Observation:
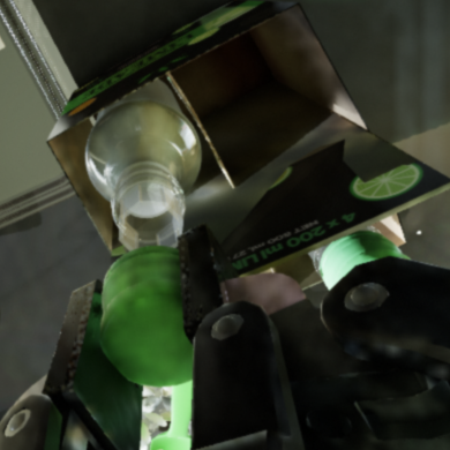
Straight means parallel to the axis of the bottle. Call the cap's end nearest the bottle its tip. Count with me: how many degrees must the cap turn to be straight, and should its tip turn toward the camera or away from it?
4 degrees, away from the camera.
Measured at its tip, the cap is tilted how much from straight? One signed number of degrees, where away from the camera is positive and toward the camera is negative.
-4°
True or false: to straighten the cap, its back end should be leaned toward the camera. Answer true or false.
true
